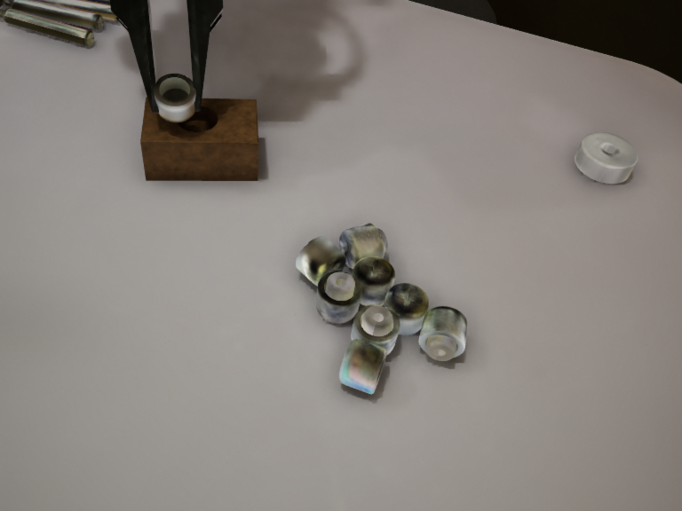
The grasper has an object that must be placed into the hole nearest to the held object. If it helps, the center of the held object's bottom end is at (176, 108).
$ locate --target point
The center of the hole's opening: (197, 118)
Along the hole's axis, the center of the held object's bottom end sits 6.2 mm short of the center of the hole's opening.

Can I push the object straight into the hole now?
Not yet. Tilt the object's tail end 17 degrees away from the camera, pivoting on its leading end. Shift the object 7.2 mm right and 1.7 mm away from the camera. Then slide it straight in.
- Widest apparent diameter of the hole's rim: 42 px
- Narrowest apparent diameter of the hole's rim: 26 px
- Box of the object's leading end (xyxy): [157, 93, 196, 124]
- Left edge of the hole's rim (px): (175, 119)
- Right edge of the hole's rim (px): (218, 118)
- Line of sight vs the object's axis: 36 degrees
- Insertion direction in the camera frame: [-0.11, 0.65, 0.75]
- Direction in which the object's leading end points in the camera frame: [-0.15, 0.40, 0.90]
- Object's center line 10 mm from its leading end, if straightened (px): (174, 86)
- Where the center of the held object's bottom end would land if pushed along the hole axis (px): (178, 122)
